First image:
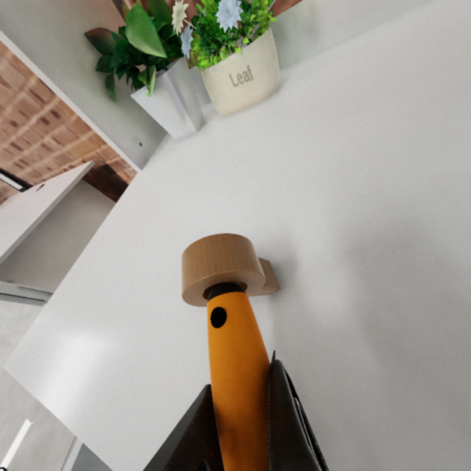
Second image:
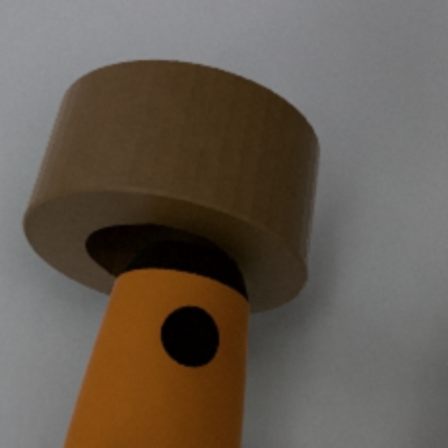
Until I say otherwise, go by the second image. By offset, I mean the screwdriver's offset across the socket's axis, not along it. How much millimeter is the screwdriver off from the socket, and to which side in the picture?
5 mm to the right
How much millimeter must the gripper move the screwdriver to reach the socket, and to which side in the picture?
5 mm to the left
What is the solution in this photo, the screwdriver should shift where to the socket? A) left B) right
A
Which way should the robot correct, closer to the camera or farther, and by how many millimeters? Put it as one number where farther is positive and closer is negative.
+6 mm
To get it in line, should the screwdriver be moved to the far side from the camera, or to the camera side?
To the far side from the camera, 6 mm.
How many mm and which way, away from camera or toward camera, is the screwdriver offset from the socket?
6 mm toward the camera.
